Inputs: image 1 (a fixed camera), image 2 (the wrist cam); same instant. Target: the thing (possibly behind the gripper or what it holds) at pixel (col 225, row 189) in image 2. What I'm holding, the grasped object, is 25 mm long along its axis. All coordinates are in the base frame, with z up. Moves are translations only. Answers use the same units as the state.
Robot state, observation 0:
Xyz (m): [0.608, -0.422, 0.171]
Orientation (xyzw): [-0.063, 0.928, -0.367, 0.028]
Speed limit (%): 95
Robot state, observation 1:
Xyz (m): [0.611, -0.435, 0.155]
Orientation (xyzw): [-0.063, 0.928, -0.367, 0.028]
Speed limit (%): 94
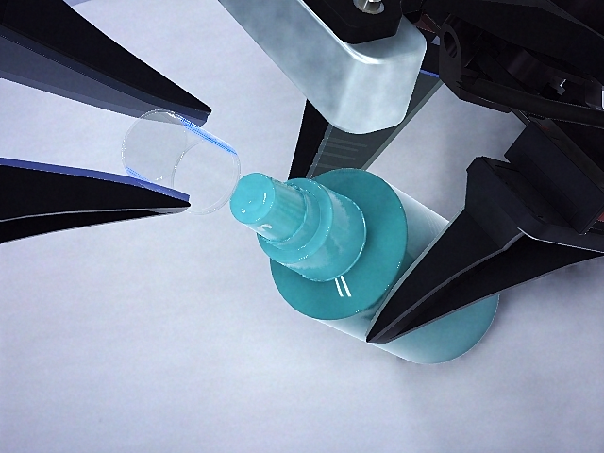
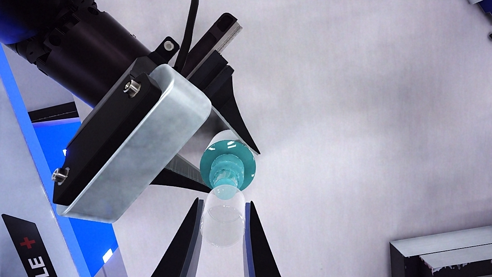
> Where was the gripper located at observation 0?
[0.608, -0.422, 0.171]

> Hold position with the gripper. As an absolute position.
[0.611, -0.435, 0.155]
